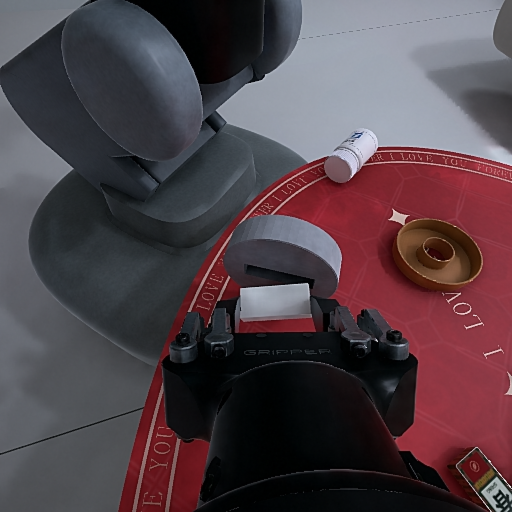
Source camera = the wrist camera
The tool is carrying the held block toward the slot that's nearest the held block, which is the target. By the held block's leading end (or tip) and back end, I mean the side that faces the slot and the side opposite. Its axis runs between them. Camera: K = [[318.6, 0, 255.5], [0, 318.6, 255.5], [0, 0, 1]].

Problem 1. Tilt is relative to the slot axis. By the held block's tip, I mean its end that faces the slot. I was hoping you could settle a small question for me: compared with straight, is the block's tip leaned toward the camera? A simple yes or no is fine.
Yes
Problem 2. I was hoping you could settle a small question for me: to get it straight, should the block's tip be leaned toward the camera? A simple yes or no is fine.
No
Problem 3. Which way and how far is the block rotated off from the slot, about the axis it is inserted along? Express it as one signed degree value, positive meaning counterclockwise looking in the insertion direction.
+10°
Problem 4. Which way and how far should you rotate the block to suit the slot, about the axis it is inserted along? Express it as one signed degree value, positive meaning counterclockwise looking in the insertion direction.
-10°
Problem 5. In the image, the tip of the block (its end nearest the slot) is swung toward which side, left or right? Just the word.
left
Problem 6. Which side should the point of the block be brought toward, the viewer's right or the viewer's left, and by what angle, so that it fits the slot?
The viewer's right, 16°
